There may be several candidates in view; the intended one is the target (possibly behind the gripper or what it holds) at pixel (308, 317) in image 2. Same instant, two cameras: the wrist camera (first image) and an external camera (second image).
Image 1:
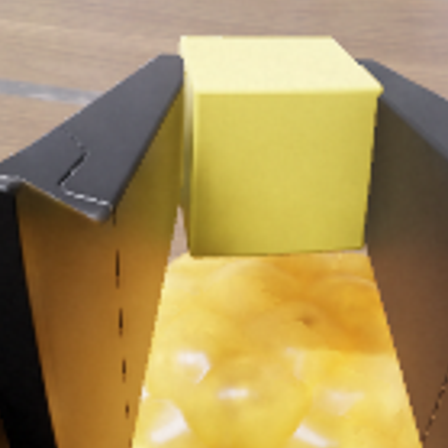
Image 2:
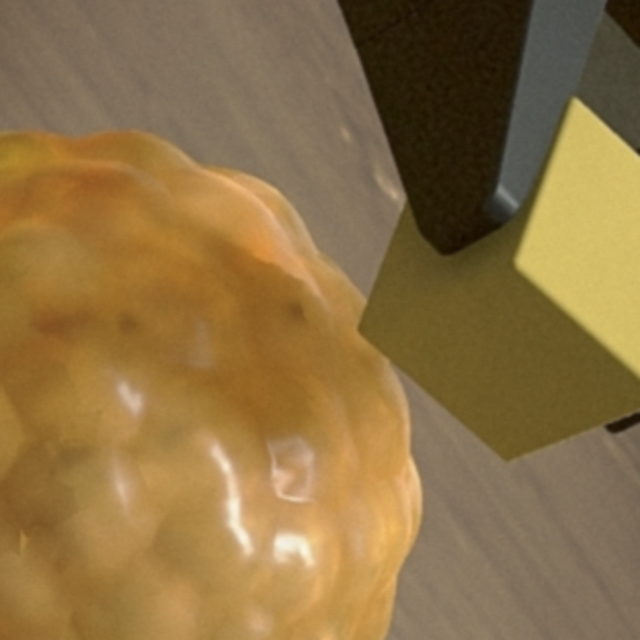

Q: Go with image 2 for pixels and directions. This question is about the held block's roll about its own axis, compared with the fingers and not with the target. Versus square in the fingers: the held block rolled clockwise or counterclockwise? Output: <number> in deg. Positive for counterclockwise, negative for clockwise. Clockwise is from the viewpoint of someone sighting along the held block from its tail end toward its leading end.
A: 6.0

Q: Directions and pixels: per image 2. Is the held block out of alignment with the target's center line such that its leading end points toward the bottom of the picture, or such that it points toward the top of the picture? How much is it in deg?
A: 3.3° up

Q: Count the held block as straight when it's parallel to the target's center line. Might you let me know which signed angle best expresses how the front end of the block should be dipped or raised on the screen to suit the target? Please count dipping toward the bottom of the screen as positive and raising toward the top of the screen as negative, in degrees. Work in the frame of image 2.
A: +3.3°

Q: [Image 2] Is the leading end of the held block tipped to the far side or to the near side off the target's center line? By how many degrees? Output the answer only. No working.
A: 6.8° to the far side

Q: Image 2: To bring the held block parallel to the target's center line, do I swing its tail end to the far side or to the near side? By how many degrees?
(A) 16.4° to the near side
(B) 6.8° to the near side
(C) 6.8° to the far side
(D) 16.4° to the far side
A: C

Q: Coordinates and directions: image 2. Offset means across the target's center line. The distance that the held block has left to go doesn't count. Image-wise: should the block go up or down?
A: Up

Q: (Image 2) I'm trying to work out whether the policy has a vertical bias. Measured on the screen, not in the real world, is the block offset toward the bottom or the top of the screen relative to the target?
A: Bottom

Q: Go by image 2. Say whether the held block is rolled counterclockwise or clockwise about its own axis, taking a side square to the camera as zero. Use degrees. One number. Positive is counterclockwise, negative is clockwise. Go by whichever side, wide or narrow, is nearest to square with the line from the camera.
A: 35.0
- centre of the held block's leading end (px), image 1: (263, 214)
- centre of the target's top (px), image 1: (297, 323)
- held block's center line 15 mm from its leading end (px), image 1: (269, 123)
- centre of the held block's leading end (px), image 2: (461, 315)
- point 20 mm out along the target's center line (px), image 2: (436, 247)
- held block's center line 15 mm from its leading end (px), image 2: (557, 274)
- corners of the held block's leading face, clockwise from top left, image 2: (416, 166), (564, 300), (506, 466), (352, 332)
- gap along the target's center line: 19.2 mm
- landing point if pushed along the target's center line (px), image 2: (336, 381)
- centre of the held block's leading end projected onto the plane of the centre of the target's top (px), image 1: (254, 305)

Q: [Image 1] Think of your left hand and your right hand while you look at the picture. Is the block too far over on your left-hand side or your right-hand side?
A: It's too far over on the left-hand side.

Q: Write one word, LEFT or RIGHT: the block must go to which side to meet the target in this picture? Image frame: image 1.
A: RIGHT

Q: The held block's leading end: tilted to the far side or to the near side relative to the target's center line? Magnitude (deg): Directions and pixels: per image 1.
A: 7.4° to the near side

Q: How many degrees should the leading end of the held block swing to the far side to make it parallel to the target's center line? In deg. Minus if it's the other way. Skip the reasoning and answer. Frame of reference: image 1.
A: 7.4
